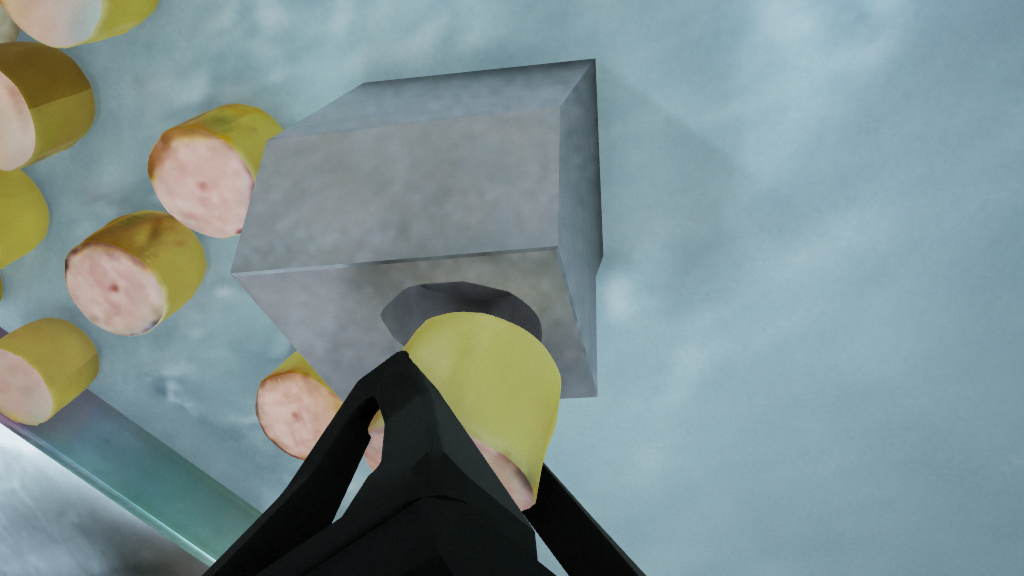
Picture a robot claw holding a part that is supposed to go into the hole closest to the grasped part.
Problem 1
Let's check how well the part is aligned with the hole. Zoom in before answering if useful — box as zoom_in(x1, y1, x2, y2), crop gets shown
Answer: zoom_in(340, 140, 740, 540)
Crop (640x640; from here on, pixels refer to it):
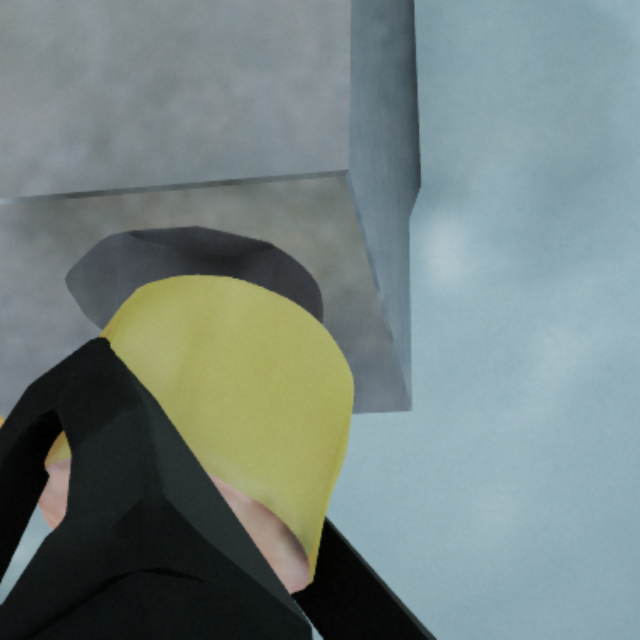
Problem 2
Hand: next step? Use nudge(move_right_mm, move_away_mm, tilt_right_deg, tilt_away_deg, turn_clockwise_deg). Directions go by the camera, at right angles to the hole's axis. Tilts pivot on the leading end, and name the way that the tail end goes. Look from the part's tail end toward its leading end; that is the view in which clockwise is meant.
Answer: nudge(-6.4, 4.9, 13, 8, 0)
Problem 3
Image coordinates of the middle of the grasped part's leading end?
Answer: (238, 345)
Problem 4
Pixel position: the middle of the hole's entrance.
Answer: (199, 296)
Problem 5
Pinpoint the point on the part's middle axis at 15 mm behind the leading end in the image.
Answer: (208, 429)
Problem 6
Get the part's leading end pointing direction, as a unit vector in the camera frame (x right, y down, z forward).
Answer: [0.26, -0.72, 0.65]
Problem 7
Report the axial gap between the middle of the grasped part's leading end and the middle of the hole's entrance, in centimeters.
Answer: 1.04 cm
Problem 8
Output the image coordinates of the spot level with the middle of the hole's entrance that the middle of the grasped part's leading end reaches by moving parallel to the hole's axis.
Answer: (242, 283)
